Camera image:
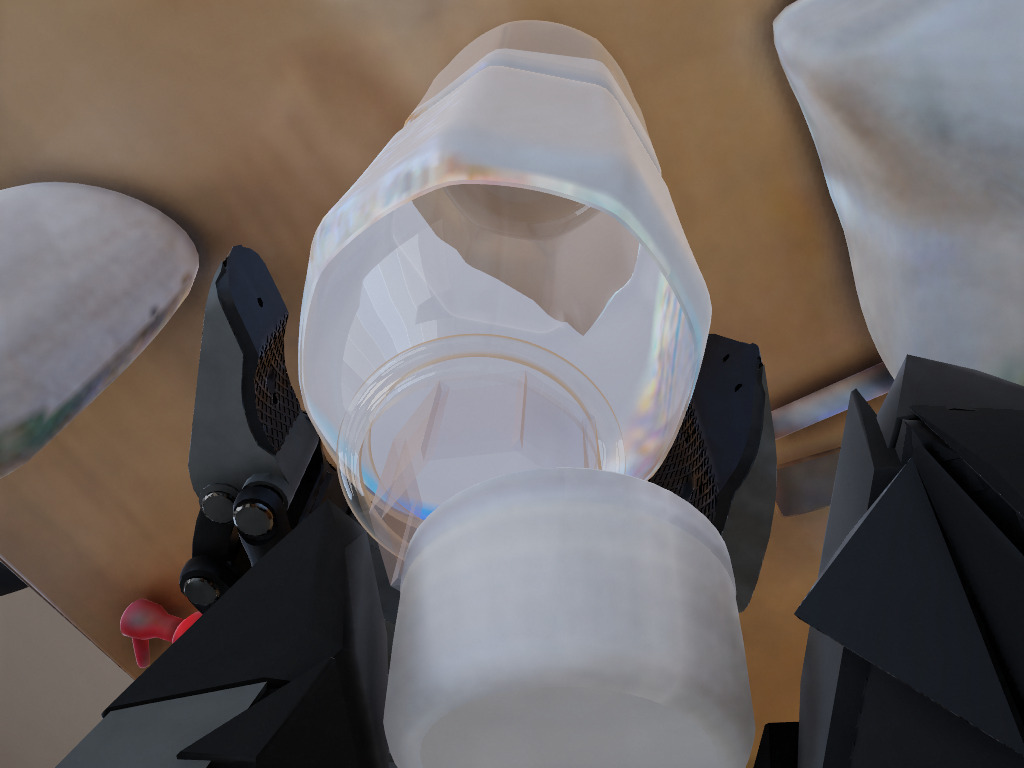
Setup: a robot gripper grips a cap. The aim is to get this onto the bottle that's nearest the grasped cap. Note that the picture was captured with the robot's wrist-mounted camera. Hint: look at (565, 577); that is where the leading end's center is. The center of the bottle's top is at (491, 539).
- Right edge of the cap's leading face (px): (727, 585)
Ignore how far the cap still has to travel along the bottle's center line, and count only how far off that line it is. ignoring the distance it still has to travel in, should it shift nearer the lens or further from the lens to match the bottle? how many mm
further from the lens, 0.8 mm
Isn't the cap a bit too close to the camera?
Yes
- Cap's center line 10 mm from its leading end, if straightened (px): (566, 659)
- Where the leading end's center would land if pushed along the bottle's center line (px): (565, 538)
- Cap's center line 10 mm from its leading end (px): (566, 675)
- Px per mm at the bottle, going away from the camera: 8.0
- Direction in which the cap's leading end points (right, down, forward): [0.04, -0.65, 0.76]
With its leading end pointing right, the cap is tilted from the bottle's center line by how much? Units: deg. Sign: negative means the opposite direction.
-1
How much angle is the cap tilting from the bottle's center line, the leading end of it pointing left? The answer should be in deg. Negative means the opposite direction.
1
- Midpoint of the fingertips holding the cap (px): (567, 578)
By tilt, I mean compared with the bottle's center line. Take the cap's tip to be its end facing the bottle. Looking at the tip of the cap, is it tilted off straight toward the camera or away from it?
Toward
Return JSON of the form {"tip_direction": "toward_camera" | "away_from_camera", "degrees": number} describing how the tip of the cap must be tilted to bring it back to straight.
{"tip_direction": "away_from_camera", "degrees": 12}
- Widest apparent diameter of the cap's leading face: 326 px
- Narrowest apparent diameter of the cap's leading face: 199 px
